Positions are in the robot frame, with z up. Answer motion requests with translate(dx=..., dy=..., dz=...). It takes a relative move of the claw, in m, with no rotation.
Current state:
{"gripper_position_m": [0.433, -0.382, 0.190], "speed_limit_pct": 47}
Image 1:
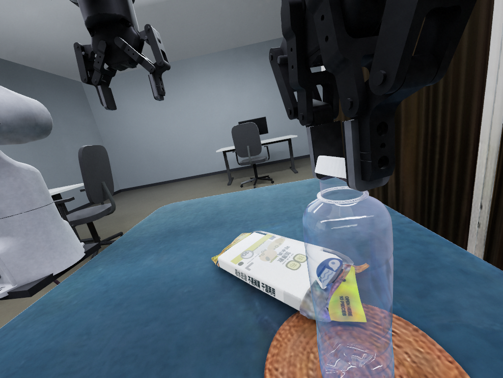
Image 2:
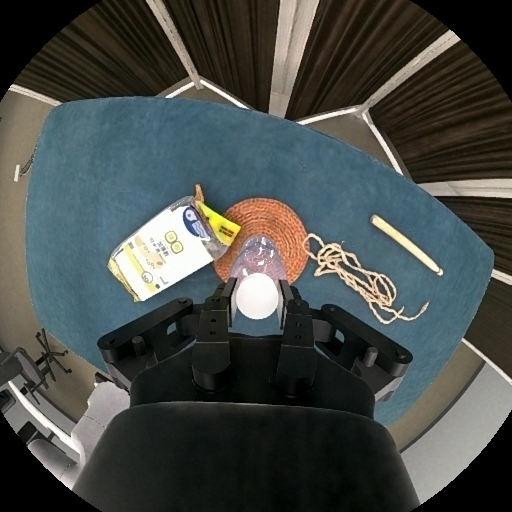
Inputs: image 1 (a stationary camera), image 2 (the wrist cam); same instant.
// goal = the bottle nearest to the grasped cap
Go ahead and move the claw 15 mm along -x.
translate(dx=-0.015, dy=0.000, dz=0.000)

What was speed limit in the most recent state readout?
47%
